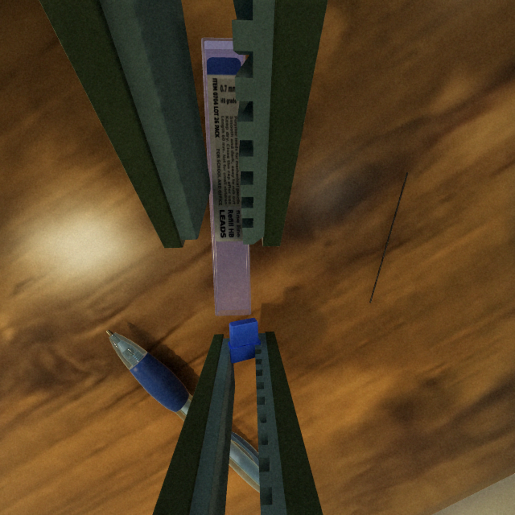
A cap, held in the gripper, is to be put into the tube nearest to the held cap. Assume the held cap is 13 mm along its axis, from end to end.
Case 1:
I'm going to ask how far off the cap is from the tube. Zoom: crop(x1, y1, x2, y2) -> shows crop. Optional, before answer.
crop(200, 290, 300, 390)
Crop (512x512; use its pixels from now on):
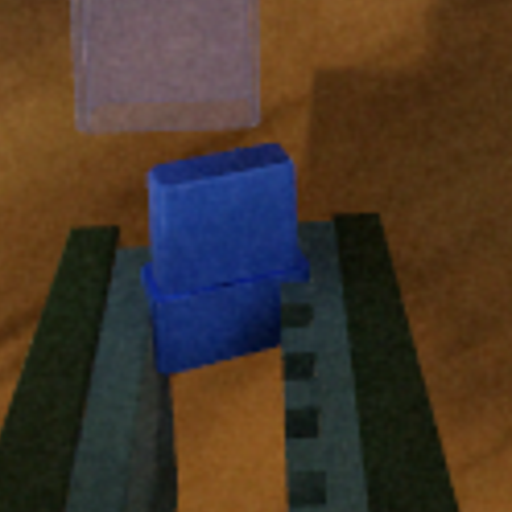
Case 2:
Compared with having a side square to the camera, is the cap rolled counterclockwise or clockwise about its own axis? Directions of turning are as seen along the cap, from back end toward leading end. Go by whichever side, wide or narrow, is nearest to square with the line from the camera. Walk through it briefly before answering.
Across its leading end, its midline runs from (150, 177) to (288, 150)
Square to the camera, that would run from (149, 168) to (292, 158)
So it's rolled about 15° clockwise
So: clockwise
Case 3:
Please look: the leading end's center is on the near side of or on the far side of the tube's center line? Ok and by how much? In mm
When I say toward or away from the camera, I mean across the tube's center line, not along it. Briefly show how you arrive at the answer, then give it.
Leading end at (221, 163), tube at (171, 113)
Gap along the axis ≈ 5.7 mm
Pushed straight in, it lands at (218, 80)
Its miss has a component of 29.8 px to the far side
Scale that way ≈ 6.6 px/mm
Offset = 29.8 / 6.6 = 4.5 mm
So: far side, 4.5 mm
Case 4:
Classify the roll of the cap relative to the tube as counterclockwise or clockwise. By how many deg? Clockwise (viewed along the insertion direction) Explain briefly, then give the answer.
Across its leading end, its midline runs from (150, 177) to (288, 150)
Matched to the tube, that would run from (149, 166) to (292, 160)
So it's rolled about 17° clockwise
So: clockwise, 17°
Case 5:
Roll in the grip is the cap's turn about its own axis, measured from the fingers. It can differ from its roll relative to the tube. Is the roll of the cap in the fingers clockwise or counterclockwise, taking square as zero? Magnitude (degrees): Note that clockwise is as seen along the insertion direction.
clockwise, 18°
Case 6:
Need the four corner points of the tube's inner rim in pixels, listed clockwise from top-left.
(95, 103), (251, 97), (251, 124), (85, 130)
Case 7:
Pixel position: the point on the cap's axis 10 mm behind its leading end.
(227, 302)
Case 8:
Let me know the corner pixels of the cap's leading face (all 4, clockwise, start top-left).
(144, 165), (280, 139), (297, 162), (156, 190)
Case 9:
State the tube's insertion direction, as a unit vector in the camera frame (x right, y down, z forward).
[-0.02, -0.99, -0.16]
